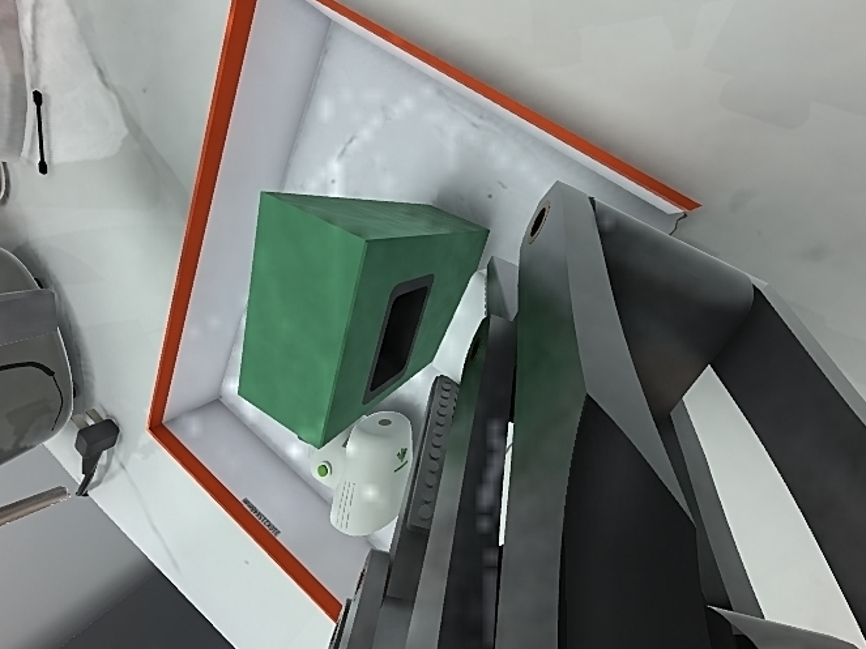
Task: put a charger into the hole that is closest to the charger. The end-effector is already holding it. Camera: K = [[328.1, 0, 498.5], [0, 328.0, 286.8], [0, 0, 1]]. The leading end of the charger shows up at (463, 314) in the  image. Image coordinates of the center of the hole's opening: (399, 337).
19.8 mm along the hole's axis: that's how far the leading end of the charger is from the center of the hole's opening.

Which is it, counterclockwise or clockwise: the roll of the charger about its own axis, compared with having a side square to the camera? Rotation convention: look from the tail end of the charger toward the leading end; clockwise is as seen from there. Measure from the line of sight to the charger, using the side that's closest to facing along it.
Counterclockwise
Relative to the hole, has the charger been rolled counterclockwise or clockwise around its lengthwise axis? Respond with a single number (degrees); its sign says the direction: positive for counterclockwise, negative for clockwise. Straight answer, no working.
-1
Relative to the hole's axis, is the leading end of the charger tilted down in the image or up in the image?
Up
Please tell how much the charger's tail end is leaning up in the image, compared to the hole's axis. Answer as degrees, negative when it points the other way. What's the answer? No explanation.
-6
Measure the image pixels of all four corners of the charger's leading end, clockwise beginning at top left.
(473, 270), (496, 264), (456, 347), (428, 367)
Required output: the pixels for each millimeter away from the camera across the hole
1.1
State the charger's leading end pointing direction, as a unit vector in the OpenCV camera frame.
[-0.84, -0.49, 0.22]
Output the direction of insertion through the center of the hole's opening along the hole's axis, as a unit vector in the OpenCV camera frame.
[-0.89, -0.40, 0.23]
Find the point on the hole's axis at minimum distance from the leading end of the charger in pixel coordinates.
(442, 360)
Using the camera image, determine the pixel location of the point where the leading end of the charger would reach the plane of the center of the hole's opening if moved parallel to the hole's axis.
(420, 293)
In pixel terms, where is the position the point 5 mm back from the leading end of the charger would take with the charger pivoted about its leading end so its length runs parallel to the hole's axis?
(475, 319)
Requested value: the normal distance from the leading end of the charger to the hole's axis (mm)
19.5
